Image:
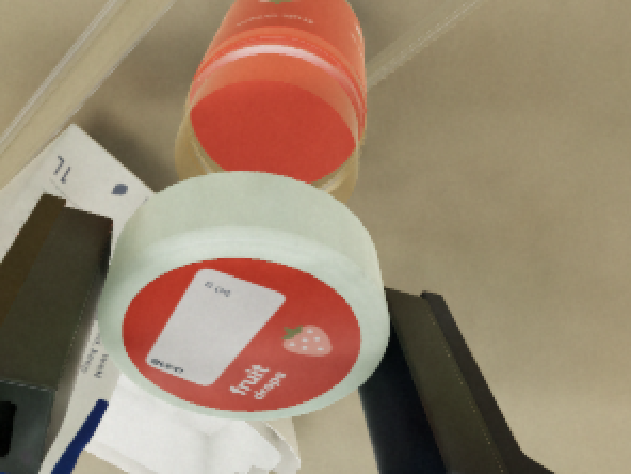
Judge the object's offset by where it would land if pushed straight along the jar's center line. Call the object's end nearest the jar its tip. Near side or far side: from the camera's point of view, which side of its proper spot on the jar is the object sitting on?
Far side

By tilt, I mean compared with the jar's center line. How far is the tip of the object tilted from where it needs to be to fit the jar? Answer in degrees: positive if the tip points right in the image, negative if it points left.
-6°

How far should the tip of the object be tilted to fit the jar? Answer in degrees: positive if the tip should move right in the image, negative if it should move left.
+6°
